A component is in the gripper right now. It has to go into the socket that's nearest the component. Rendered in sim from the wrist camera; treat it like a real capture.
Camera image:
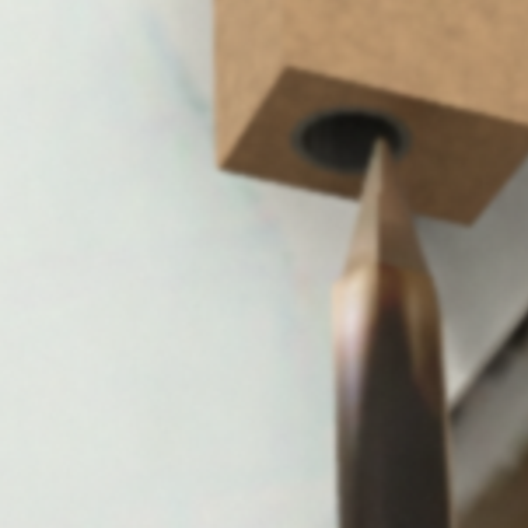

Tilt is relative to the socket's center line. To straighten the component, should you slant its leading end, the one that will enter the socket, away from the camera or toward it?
toward
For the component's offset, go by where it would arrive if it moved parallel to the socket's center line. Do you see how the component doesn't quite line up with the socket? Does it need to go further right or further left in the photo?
It needs to go further left.
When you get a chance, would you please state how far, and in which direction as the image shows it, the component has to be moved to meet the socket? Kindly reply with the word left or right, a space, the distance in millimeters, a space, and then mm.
left 2.2 mm
